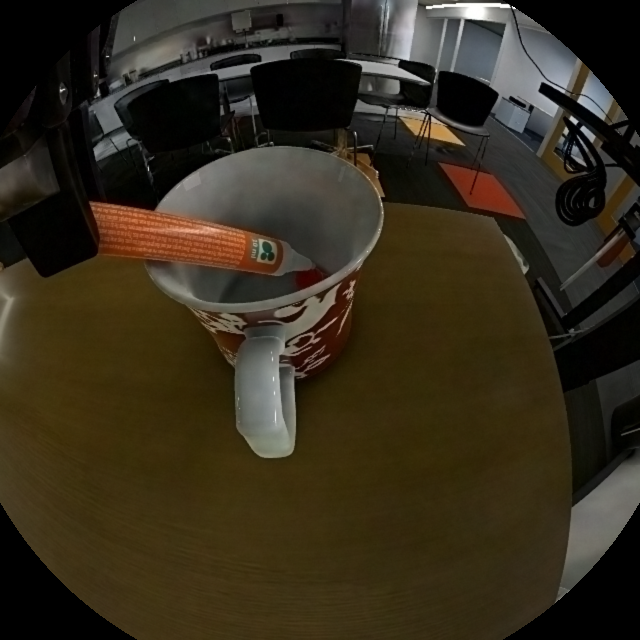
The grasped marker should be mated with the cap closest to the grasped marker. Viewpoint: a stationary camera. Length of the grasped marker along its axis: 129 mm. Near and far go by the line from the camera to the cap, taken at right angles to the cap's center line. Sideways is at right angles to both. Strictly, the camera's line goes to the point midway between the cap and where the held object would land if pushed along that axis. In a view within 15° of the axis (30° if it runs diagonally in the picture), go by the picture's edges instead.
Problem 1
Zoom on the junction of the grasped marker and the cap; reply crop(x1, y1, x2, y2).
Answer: crop(270, 210, 370, 310)
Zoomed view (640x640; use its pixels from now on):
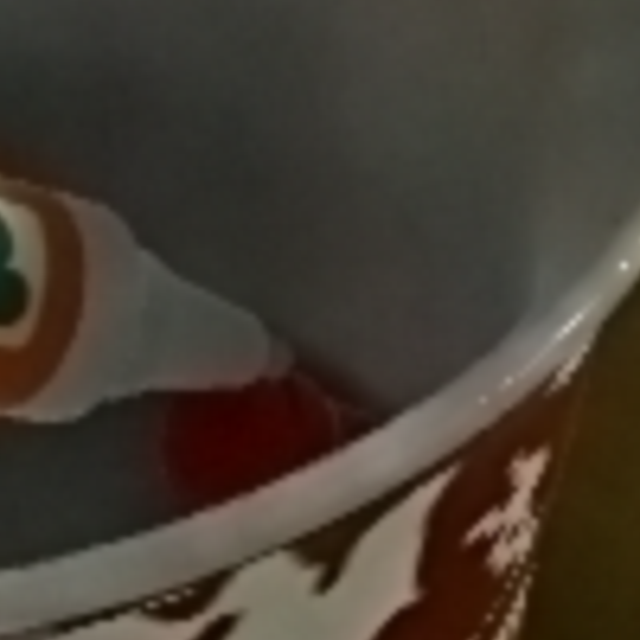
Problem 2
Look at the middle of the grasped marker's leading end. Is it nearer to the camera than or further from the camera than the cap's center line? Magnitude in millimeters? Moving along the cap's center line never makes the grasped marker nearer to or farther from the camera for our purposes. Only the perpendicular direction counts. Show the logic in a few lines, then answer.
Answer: Leading end at [280, 360], cap at [230, 434]
Gap along the axis ≈ 3.2 mm
Pushed straight in, it lands at [301, 368]
Its miss has a component of 44.4 px nearer to the camera
Scale that way ≈ 9.12 px/mm
Offset = 44.4 / 9.12 = 4.9 mm
So: Nearer, 4.9 mm
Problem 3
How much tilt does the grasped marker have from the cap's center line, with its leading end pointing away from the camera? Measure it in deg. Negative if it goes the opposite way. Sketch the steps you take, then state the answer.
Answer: Leading end at [280, 360]
20 mm back along its center line: [111, 321]
If it were straight, that would be at [129, 300]
The difference has a component of 11.9 px further from the camera
At about 9.64 px/mm, that's 11.9 / 9.64 = 1.2 mm
Its back end leans asin(1.2 / 20) = 3° that way, so its leading end points nearer to the camera
So: -3
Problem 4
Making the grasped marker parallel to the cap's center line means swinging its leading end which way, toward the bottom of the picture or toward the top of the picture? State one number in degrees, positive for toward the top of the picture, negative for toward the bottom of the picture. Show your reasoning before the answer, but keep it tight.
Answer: Leading end at [280, 360]
20 mm back along its center line: [111, 321]
If it were straight, that would be at [129, 300]
The difference has a component of 25.0 px toward the bottom of the picture
At about 13.26 px/mm, that's 25.0 / 13.26 = 1.9 mm
Its back end leans asin(1.9 / 20) = 5° that way, so its leading end points toward the top of the picture
So: -5
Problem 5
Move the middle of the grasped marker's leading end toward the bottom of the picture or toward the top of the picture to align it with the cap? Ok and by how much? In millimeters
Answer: Down, 7.5 mm
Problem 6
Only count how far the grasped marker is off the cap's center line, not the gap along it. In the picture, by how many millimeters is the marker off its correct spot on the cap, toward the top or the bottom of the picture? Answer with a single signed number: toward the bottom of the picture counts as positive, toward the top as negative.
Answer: -7.5 mm
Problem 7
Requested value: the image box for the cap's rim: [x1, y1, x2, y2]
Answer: [174, 363, 290, 505]
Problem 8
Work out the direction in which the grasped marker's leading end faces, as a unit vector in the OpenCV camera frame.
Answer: [0.62, -0.01, 0.78]
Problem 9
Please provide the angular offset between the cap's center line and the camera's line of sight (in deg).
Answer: 38 degrees
